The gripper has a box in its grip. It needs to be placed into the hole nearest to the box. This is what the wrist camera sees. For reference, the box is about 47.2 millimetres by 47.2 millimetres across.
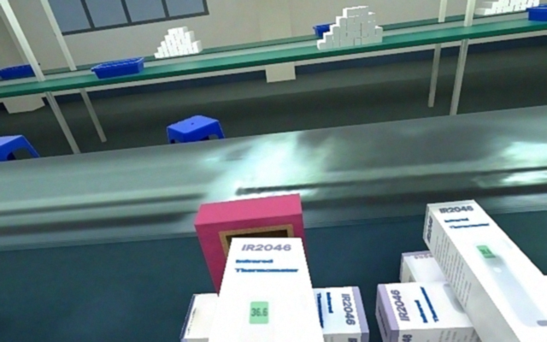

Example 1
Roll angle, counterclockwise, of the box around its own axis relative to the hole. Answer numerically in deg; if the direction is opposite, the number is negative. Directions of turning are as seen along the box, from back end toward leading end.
-8.5
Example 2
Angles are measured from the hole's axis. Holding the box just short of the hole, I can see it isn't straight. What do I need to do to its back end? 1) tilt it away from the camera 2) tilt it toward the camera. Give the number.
1
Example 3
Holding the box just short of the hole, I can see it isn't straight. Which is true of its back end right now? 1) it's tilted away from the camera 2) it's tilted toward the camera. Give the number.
2
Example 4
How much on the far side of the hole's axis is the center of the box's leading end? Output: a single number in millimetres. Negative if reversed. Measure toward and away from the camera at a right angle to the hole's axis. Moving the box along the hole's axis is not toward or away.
-14
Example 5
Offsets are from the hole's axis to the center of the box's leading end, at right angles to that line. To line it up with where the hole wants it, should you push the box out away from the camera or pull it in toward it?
Push out
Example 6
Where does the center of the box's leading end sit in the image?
(266, 267)
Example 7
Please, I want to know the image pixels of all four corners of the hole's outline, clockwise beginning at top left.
(225, 235), (286, 229), (293, 273), (237, 278)
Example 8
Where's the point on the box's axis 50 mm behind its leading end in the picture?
(266, 318)
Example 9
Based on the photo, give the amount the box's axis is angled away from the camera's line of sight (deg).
32.6°
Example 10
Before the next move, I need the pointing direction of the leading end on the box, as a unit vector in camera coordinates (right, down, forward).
[-0.02, -0.26, 0.96]
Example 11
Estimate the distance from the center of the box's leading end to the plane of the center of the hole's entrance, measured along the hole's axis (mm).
25 mm
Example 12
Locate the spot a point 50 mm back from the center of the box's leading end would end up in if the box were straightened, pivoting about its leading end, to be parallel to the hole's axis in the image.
(264, 334)
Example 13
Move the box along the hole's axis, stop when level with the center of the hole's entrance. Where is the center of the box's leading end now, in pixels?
(267, 242)
